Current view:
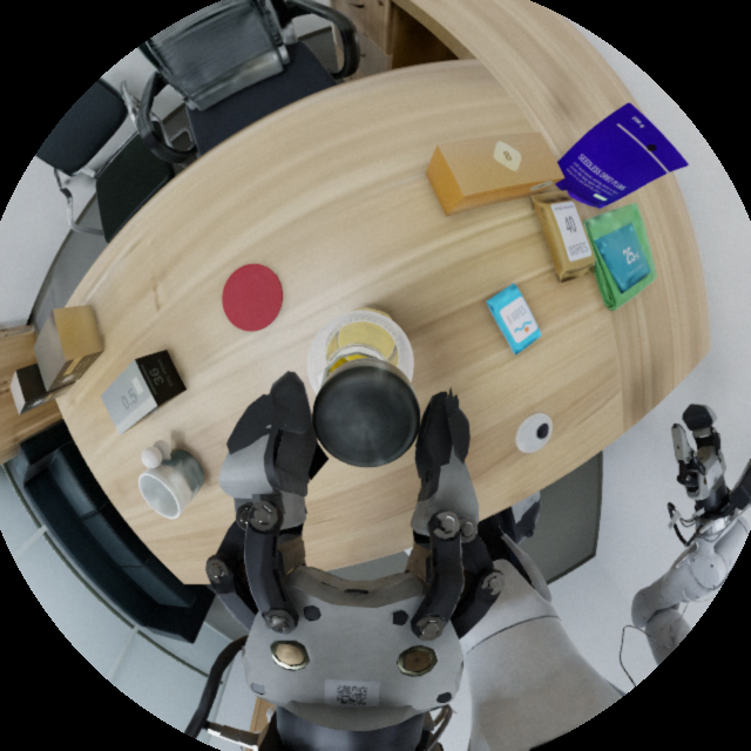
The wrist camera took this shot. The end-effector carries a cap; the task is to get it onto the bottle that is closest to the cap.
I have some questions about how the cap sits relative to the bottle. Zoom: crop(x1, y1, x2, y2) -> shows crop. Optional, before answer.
crop(240, 300, 410, 470)
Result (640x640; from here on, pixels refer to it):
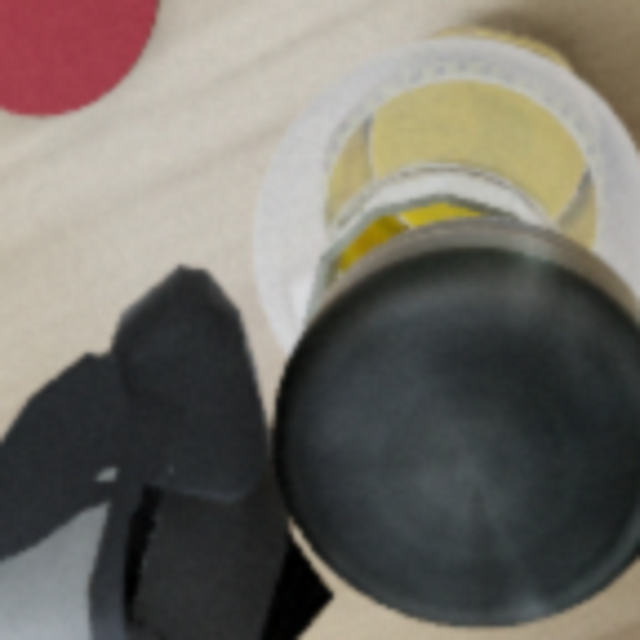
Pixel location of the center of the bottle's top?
(440, 328)
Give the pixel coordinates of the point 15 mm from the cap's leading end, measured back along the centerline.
(475, 448)
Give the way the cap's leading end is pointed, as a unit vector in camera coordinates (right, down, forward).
[0.01, -0.26, 0.97]
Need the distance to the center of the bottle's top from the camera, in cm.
13.6 cm
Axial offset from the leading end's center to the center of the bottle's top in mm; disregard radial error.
18 mm
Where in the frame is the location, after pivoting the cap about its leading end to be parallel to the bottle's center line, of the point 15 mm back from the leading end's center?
(478, 447)
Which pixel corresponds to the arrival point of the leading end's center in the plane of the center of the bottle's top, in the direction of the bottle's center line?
(484, 345)
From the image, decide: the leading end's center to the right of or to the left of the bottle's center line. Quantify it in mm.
right, 6 mm
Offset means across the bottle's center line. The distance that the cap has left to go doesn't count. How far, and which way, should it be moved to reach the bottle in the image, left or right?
6 mm left
